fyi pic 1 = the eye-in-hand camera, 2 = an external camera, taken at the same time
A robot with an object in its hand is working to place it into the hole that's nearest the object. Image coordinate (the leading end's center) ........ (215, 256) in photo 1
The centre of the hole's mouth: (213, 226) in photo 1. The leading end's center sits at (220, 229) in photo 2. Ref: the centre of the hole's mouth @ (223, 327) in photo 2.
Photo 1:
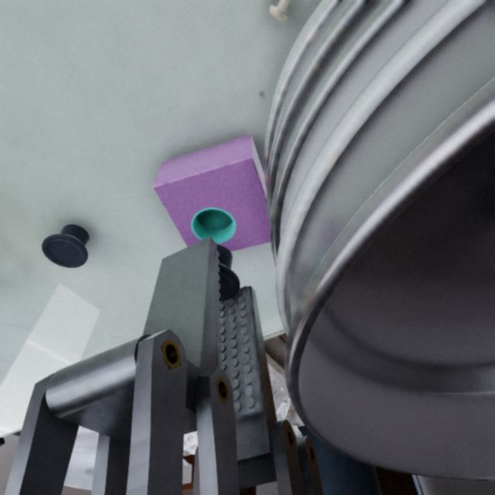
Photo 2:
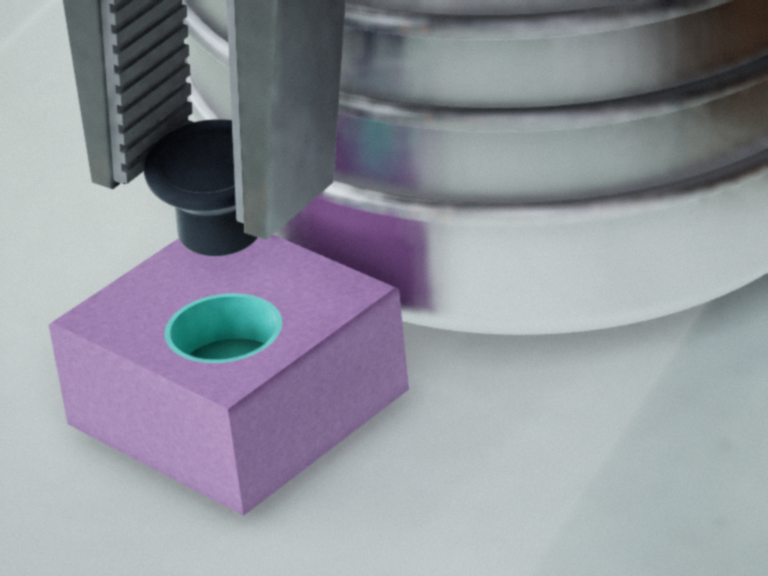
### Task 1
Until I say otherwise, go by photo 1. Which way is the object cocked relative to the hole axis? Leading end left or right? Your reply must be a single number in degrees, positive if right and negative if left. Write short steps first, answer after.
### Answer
Leading end at (215, 256)
10 mm back along its center line: (212, 273)
If it were straight, that would be at (213, 271)
The difference has a component of 0.9 px left
At about 2.31 px/mm, that's 0.9 / 2.31 = 0.4 mm
Its back end leans asin(0.4 / 10) = 2° that way, so its leading end points right
Answer: 2
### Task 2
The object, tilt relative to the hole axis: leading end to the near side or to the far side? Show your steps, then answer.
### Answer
If it were straight, the object would be seen about 42° from end-on
It's seen about 48° from end-on
Its back end leans 48 - 42 = 6° to the far side, so its leading end points to the near side
Answer: Near side
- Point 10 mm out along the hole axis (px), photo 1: (212, 238)
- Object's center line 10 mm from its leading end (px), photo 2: (214, 188)
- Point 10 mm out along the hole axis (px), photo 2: (217, 285)
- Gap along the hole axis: 22.2 mm
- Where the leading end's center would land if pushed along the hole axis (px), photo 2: (234, 324)
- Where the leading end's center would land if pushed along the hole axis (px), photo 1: (218, 226)
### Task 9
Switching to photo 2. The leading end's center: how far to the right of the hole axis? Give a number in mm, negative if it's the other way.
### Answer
2.1
